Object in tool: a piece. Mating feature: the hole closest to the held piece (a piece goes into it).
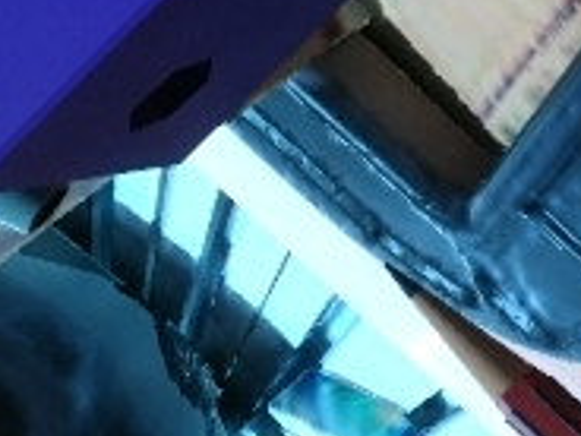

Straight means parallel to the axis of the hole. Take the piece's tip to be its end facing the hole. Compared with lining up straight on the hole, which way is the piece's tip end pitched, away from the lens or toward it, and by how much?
Away from the lens, 12°

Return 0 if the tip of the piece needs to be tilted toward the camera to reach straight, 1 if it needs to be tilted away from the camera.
0

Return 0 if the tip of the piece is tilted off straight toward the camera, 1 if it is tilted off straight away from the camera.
1

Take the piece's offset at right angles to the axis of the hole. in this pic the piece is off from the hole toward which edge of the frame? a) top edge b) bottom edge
a

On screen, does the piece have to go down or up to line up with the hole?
Down

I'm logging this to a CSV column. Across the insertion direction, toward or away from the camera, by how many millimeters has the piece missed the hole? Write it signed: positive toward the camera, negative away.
-3.2

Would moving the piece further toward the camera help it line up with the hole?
Yes
